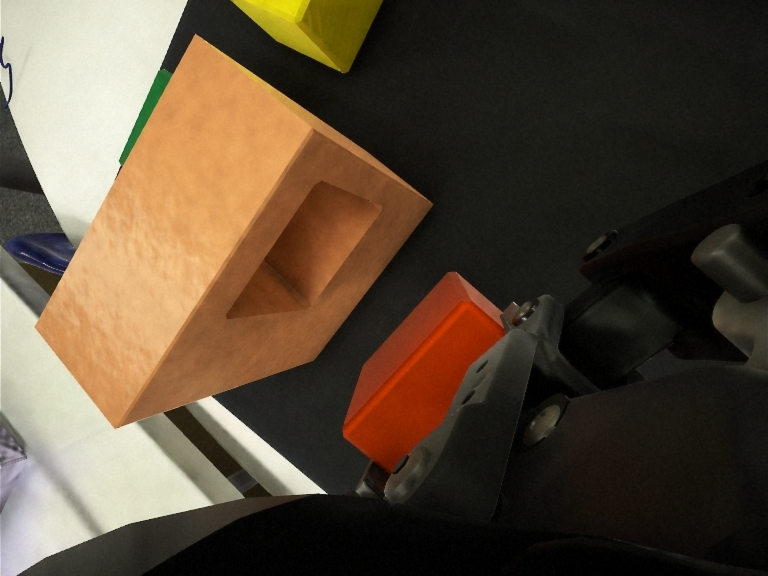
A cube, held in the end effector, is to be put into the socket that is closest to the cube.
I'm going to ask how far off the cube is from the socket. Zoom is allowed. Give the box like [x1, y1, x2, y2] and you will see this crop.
[140, 80, 590, 530]
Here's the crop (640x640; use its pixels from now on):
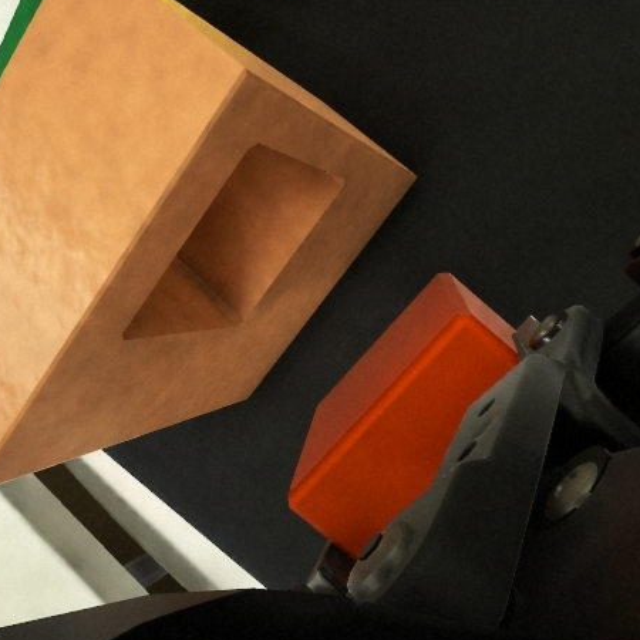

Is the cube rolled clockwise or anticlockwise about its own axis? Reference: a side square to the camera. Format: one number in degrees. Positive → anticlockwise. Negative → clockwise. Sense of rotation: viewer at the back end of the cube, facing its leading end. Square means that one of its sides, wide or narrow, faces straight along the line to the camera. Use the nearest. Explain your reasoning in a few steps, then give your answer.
Across its leading end, its midline runs from (300, 447) to (450, 284)
Square to the camera, that would run from (298, 457) to (445, 282)
So it's rolled about 15° anticlockwise
=> 15

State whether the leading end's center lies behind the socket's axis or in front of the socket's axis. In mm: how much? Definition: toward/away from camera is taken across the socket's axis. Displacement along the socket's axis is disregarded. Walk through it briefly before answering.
Leading end at (372, 369), socket at (246, 251)
Gap along the axis ≈ 41.3 mm
Pushed straight in, it lands at (242, 249)
Its miss has a component of 4.0 px toward the viewer
Scale that way ≈ 1.79 px/mm
Offset = 4.0 / 1.79 = 2.2 mm
=> in front, 2.2 mm

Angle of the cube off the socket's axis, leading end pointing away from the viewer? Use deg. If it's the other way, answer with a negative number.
-19

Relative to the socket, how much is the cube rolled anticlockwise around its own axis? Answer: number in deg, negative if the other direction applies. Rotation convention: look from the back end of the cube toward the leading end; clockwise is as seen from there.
-3
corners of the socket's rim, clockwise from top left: (253, 140), (347, 180), (240, 325), (117, 341)
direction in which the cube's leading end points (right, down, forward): [-0.76, -0.65, -0.07]
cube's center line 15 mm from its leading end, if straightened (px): (425, 417)
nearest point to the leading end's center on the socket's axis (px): (374, 369)
